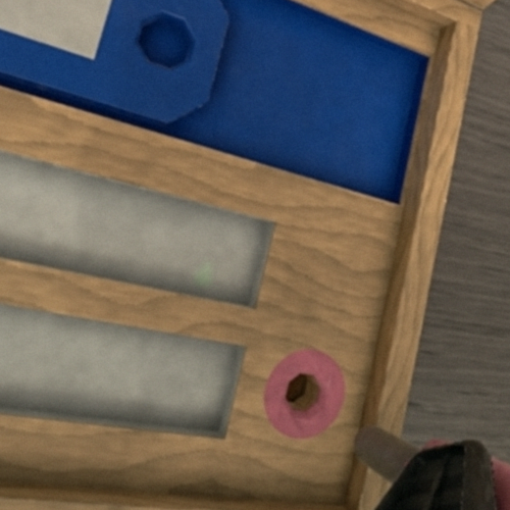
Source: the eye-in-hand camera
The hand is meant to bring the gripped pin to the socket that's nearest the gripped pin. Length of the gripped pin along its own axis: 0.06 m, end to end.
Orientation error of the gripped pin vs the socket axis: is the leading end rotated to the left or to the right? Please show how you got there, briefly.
Leading end at (363,440)
10 mm back along its center line: (383,452)
If it were straight, that would be at (387,455)
The difference has a component of 3.1 px to the left
At about 4.41 px/mm, that's 3.1 / 4.41 = 0.7 mm
Its rear end leans asin(0.7 / 10) = 4° that way, so its leading end points to the right
Answer: right
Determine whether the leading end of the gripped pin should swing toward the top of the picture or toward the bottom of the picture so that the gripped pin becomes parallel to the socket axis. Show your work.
Leading end at (363,440)
10 mm back along its center line: (383,452)
If it were straight, that would be at (387,455)
The difference has a component of 3.6 px toward the top of the picture
At about 5.1 px/mm, that's 3.6 / 5.1 = 0.7 mm
Its rear end leans asin(0.7 / 10) = 4° that way, so its leading end points toward the bottom of the picture
Answer: up
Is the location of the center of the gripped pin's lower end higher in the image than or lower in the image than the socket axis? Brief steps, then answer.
Leading end at (363,440), socket at (305,393)
Gap along the axis ≈ 26.1 mm
Pushed straight in, it lands at (316,408)
Its miss has a component of 16.1 px toward the bottom of the picture
Scale that way ≈ 4.04 px/mm
Offset = 16.1 / 4.04 = 4.0 mm
Answer: lower
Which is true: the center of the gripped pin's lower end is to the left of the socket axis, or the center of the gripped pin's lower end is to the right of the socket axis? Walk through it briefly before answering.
Leading end at (363,440), socket at (305,393)
Gap along the axis ≈ 26.1 mm
Pushed straight in, it lands at (316,408)
Its miss has a component of 10.5 px to the right
Scale that way ≈ 3.69 px/mm
Offset = 10.5 / 3.69 = 2.8 mm
Answer: right
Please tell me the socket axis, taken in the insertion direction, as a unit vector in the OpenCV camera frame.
[-0.42, 0.06, 0.91]
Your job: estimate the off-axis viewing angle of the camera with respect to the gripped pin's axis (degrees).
27°
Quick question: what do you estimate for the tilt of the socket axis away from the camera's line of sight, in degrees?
27°
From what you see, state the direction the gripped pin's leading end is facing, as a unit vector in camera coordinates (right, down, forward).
[-0.35, 0.13, 0.93]
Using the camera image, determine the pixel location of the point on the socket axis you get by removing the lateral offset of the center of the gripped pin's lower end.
(352,423)
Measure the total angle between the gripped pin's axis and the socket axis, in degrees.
6°
